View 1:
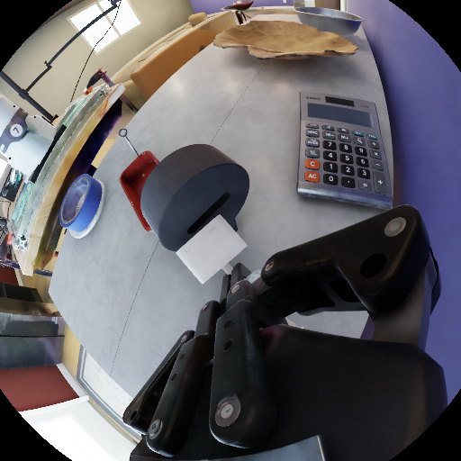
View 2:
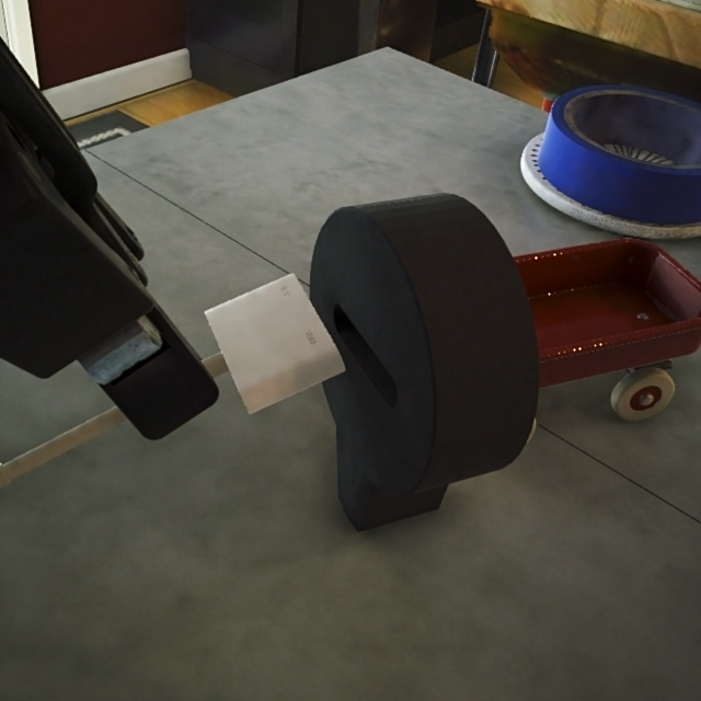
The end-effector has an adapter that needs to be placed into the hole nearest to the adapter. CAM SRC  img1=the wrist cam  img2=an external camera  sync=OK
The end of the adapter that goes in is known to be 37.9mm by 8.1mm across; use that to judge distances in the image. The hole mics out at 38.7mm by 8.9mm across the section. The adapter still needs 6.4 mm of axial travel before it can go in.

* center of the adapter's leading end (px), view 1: (197, 234)
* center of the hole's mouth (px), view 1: (209, 213)
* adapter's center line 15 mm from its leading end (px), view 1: (213, 252)
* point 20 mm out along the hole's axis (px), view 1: (228, 233)
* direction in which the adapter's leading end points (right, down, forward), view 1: [-0.66, -0.75, 0.07]
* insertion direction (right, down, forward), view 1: [-0.64, -0.66, 0.39]
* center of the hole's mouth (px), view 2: (363, 353)
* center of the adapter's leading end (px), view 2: (318, 319)
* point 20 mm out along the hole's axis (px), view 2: (288, 369)
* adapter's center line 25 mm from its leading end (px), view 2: (229, 359)
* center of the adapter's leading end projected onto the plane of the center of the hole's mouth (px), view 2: (341, 315)
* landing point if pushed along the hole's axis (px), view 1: (192, 227)
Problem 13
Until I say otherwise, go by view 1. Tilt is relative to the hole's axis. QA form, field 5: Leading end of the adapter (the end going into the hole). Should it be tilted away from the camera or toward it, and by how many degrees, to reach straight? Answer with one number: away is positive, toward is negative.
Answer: 19.1°
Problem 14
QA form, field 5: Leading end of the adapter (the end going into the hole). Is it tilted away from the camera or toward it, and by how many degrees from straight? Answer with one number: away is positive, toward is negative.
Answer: -19.1°
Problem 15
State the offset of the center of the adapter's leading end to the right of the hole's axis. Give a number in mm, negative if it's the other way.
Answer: -14
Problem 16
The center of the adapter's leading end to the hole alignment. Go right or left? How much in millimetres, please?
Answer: 14 mm right
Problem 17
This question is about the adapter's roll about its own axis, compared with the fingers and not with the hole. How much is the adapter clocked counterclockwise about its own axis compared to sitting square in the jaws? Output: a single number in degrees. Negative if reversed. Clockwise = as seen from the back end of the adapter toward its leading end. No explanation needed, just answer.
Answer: -10.3
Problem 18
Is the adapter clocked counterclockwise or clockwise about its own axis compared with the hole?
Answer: clockwise
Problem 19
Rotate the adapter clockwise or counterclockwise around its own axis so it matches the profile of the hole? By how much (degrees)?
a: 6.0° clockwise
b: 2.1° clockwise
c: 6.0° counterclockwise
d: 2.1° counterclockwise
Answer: d
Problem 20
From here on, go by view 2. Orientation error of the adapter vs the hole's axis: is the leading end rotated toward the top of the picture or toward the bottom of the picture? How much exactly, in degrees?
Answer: 12.6° up
